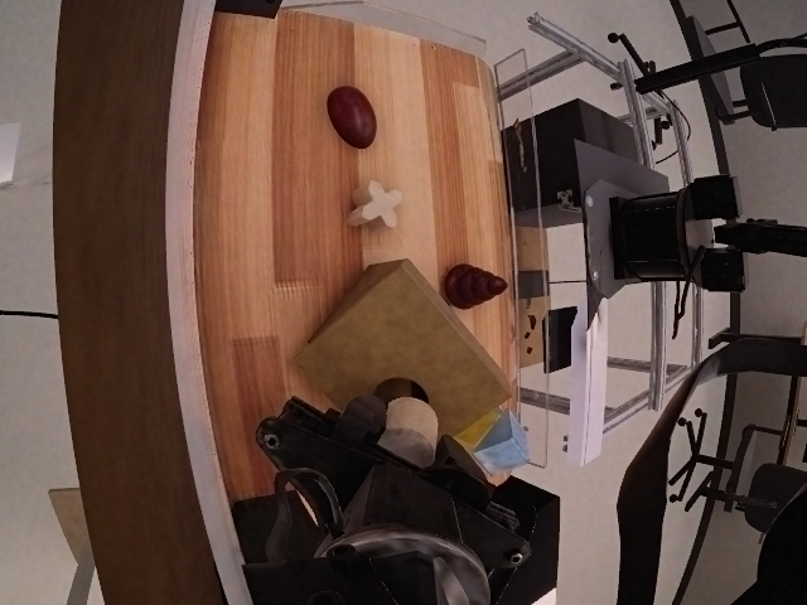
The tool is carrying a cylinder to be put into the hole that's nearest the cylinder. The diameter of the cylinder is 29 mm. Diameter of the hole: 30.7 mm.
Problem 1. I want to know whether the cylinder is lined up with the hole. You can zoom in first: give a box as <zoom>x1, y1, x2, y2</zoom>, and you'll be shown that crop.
<zoom>340, 340, 480, 480</zoom>
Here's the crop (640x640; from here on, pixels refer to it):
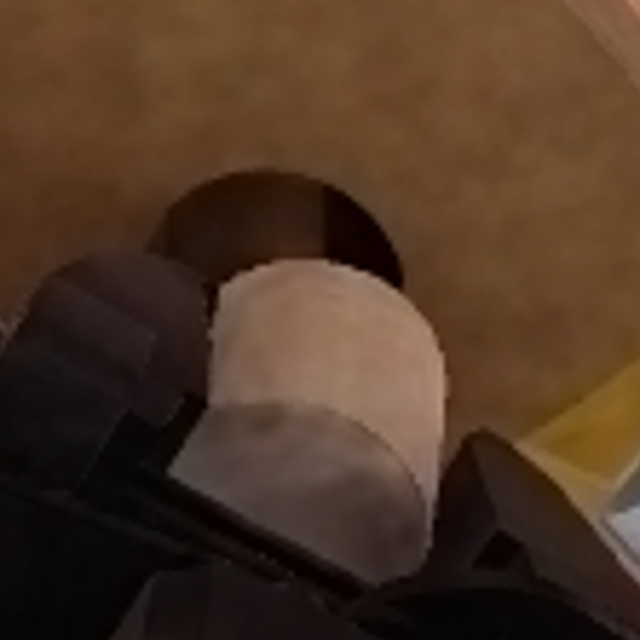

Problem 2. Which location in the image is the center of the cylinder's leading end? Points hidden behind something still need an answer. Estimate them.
(311, 375)

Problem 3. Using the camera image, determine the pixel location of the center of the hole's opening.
(271, 292)

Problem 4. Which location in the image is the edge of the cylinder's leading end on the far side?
(282, 481)

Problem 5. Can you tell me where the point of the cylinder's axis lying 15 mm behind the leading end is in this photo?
(295, 447)

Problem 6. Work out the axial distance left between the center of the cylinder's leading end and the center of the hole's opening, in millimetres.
13.5

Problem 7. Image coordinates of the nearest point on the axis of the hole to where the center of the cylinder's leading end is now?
(254, 346)

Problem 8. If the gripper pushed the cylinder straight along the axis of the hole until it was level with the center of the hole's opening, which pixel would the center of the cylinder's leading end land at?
(324, 318)

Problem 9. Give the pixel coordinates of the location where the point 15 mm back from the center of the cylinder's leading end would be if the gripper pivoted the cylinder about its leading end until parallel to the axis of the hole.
(295, 445)

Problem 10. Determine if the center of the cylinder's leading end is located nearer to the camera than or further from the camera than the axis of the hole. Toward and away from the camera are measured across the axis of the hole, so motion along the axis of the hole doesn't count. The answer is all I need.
Further

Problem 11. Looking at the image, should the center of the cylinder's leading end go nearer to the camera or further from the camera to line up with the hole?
Nearer

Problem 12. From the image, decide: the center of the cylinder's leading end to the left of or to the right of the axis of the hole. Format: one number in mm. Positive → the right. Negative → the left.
6.7

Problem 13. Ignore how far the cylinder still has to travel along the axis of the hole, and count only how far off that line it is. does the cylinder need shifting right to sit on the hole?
no

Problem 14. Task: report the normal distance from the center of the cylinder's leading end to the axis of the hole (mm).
7.0
